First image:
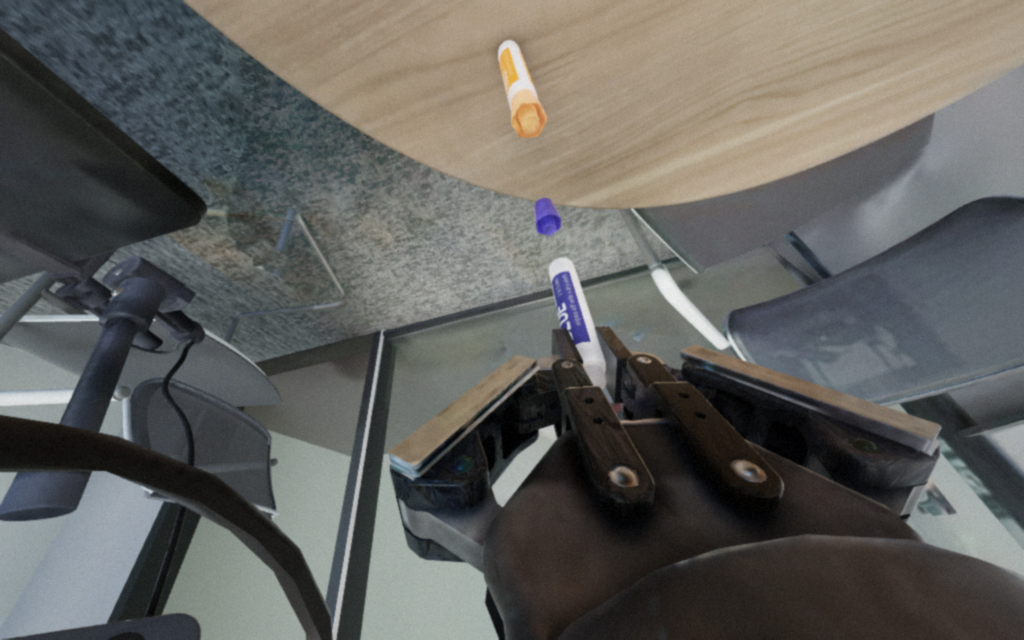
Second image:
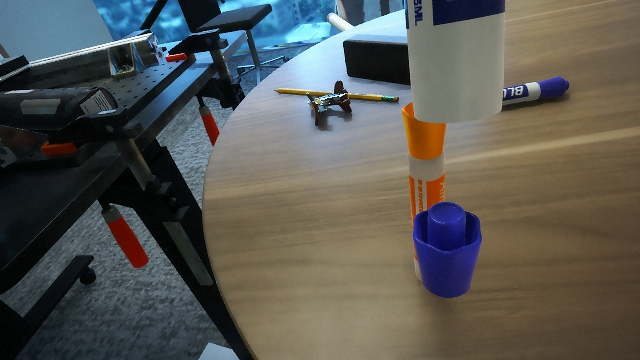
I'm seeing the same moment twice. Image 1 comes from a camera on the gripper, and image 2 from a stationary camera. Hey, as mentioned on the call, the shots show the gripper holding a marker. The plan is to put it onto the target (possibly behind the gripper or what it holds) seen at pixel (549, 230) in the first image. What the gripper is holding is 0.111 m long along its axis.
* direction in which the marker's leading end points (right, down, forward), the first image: [-0.03, -0.65, 0.76]
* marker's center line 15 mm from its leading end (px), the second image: [453, 35]

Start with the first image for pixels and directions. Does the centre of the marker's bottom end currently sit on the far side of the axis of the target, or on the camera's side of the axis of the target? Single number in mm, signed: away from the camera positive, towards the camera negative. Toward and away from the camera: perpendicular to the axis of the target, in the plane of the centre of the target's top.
6

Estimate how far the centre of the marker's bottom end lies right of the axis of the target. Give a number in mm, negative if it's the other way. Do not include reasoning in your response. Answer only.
1
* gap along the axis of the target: 34 mm
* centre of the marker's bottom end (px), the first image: [561, 268]

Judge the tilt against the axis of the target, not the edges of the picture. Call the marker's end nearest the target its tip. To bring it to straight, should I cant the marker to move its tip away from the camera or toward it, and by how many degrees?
Tip toward the camera, 14°
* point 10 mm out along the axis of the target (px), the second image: [446, 184]
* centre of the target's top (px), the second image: [446, 212]
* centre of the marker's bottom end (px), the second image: [456, 111]
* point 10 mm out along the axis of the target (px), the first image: [552, 239]
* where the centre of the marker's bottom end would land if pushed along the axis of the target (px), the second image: [453, 227]
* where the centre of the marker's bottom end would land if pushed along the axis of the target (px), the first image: [552, 236]
